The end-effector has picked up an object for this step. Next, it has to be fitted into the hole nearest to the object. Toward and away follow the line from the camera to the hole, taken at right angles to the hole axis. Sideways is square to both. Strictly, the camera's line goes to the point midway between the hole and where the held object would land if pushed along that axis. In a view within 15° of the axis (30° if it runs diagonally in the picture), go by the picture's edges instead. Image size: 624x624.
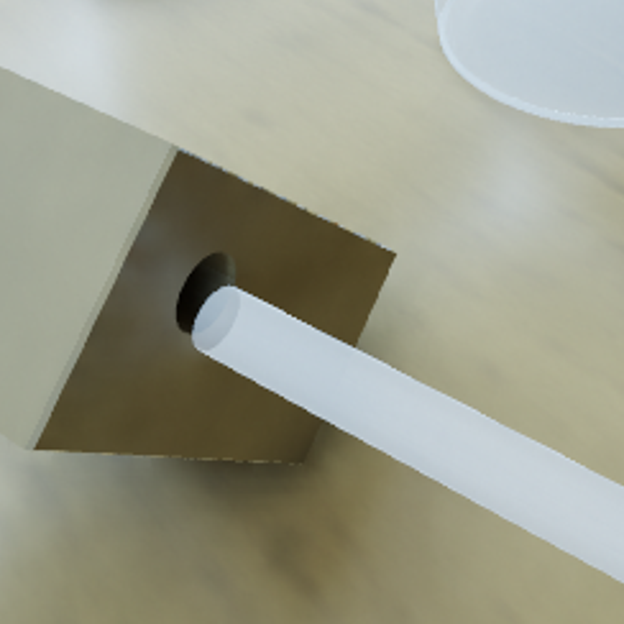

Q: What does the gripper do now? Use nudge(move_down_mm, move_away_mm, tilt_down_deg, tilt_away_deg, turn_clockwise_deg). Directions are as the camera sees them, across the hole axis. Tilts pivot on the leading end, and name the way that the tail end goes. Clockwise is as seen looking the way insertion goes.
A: nudge(-1.6, -2.8, 0, 0, 0)

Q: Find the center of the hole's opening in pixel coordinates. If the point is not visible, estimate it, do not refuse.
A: [206, 293]

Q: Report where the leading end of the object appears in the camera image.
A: [216, 318]

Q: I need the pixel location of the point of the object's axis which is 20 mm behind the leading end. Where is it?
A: [395, 413]

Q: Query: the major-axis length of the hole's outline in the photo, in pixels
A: 91

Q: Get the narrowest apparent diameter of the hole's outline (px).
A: 47

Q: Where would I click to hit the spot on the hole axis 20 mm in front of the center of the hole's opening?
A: [387, 387]

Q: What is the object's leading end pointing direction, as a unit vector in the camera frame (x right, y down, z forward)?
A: [-0.82, -0.30, 0.49]

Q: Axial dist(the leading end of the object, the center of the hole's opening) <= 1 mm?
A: Yes

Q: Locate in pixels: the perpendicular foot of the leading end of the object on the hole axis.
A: [211, 295]
